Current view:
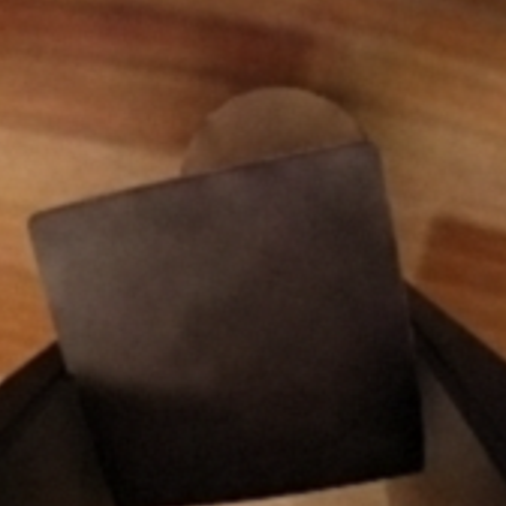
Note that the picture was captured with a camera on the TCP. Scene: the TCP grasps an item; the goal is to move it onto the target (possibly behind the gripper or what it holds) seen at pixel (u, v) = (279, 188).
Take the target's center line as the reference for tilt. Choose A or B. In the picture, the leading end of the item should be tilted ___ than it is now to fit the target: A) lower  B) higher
B
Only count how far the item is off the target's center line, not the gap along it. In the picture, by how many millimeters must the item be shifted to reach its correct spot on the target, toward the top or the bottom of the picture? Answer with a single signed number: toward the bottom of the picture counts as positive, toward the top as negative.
-7.9 mm
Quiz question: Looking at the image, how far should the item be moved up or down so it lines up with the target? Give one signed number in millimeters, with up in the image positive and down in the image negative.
+7.9 mm
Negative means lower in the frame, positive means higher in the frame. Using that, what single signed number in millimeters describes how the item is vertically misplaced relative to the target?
-7.9 mm
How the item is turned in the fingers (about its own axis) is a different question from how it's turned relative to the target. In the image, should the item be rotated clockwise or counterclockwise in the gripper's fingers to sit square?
clockwise
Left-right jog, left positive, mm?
-2.4 mm
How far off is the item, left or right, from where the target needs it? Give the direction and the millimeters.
2.4 mm left
